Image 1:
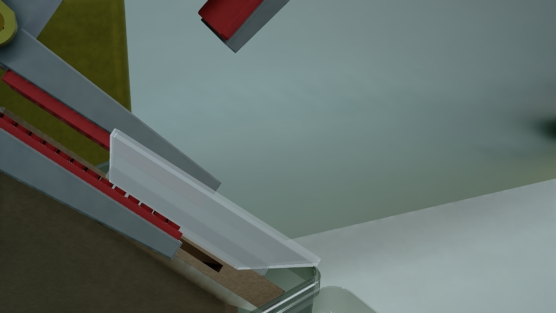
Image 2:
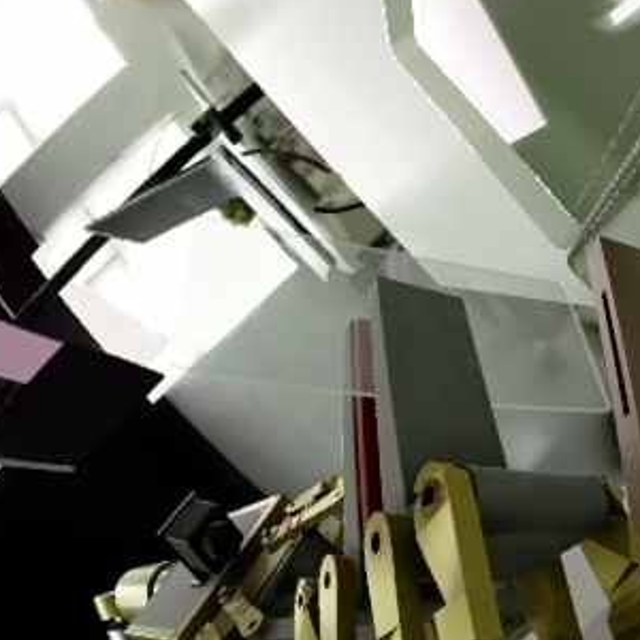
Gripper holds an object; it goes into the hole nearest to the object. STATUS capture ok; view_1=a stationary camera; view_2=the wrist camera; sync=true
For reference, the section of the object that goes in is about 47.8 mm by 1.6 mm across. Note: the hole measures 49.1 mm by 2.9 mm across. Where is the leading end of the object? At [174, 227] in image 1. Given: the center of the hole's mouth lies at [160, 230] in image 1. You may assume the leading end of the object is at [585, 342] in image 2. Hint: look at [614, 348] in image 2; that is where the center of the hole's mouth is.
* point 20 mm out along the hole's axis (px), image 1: [179, 232]
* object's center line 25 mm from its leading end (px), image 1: [181, 223]
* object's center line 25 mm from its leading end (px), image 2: [511, 333]
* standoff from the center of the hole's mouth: 8.8 mm
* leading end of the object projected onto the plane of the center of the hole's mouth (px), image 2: [610, 349]
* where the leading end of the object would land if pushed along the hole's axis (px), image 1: [167, 227]
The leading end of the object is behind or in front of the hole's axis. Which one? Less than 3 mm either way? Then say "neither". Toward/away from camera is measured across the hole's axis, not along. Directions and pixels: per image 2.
neither
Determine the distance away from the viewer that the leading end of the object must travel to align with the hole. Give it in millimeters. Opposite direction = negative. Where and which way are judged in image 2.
-2.2
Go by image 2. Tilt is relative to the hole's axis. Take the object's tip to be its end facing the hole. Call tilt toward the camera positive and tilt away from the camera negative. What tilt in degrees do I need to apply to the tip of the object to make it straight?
+11.5°
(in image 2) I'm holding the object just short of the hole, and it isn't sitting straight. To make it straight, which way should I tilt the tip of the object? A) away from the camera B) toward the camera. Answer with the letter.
B
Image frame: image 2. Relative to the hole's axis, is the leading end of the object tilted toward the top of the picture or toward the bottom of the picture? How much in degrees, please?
6.7 deg up
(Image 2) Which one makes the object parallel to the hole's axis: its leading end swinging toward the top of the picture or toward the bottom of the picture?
down
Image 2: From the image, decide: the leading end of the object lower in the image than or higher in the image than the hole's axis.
lower
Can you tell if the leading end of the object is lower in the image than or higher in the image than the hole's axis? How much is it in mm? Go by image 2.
0.6 mm lower
